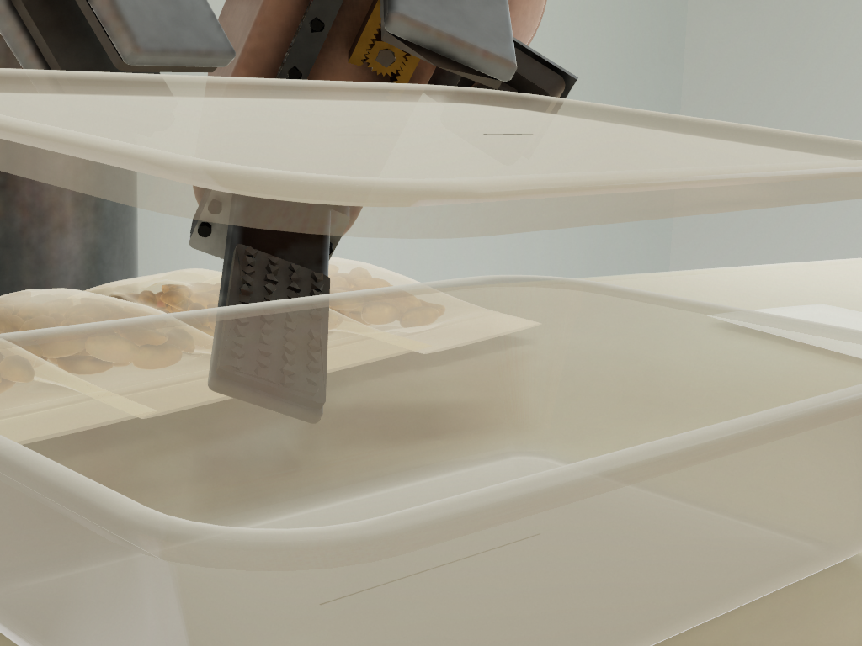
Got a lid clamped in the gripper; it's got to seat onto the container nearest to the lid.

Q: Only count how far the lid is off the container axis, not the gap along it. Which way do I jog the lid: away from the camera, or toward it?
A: away
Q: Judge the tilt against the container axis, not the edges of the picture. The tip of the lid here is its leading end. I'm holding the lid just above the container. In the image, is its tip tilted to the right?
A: No
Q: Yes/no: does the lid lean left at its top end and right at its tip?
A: no
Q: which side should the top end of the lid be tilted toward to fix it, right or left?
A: left
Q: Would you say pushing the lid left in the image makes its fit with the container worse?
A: Yes
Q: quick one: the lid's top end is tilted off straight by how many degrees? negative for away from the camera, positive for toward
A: +2°
